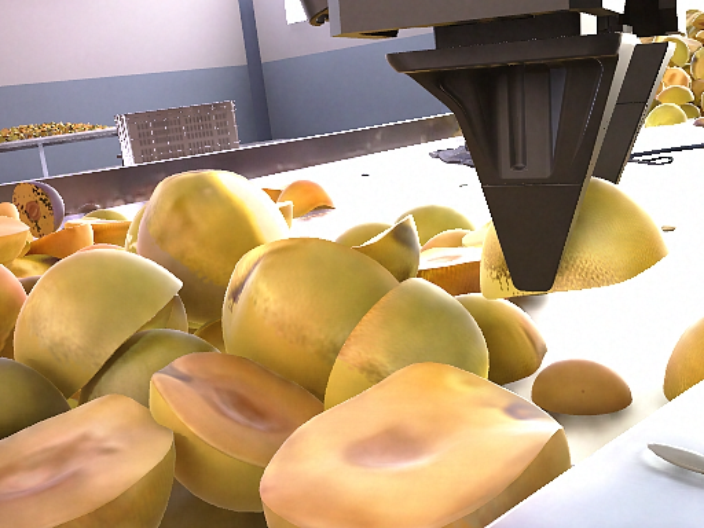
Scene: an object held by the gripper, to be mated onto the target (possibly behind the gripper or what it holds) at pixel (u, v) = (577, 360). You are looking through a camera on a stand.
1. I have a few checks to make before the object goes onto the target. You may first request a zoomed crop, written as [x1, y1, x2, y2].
[384, 110, 704, 430]
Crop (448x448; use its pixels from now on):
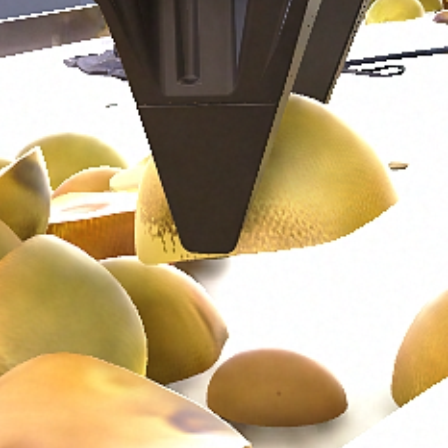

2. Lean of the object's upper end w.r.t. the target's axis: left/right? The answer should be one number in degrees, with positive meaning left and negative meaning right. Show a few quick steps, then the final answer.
Leading end at (263, 230)
10 mm back along its center line: (255, 188)
If it were straight, that would be at (260, 188)
The difference has a component of 5.1 px left
At about 4.5 px/mm, that's 5.1 / 4.5 = 1.1 mm
Its upper end leans asin(1.1 / 10) = 6° that way, so its leading end points right
Final answer: 6

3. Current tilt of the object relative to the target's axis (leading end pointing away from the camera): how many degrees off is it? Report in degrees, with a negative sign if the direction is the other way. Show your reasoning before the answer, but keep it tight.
If it were straight, the object would be seen about 76° from end-on
It's seen about 79° from end-on
Its upper end leans 79 - 76 = 3° away from the camera, so its leading end points towards the camera
Final answer: -3

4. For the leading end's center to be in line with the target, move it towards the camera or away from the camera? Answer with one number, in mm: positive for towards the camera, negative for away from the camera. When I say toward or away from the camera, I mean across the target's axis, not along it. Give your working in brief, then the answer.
Leading end at (263, 230), target at (270, 350)
Gap along the axis ≈ 32.0 mm
Pushed straight on, it lands at (273, 362)
Its miss has a component of 11.7 px towards the camera
Scale that way ≈ 1.4 px/mm
Offset = 11.7 / 1.4 = 8.4 mm
Final answer: -8.4
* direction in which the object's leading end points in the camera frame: [0.22, 0.97, 0.13]
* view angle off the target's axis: 71°
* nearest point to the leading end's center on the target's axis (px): (261, 222)
